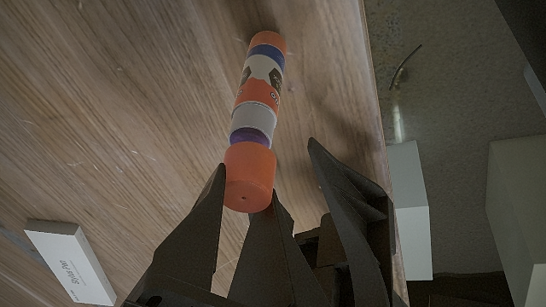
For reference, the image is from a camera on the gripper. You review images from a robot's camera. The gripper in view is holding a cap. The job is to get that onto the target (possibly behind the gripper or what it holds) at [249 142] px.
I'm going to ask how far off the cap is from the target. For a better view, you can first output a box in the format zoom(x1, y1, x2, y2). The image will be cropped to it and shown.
zoom(190, 70, 320, 200)
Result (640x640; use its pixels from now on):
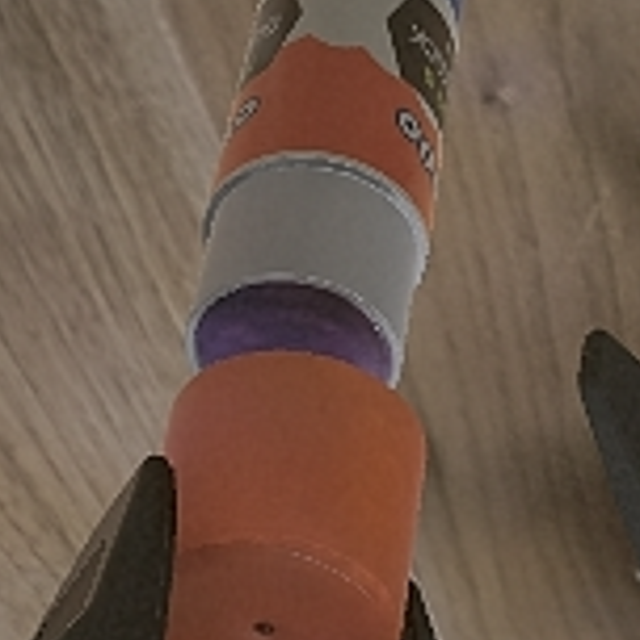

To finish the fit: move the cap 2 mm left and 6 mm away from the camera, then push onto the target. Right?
Yes. It's already straight, so go ahead.
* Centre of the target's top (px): [292, 356]
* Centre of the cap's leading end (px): [297, 440]
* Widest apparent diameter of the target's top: 220 px
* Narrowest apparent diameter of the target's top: 152 px
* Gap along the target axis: 18 mm
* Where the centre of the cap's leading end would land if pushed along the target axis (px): [319, 324]
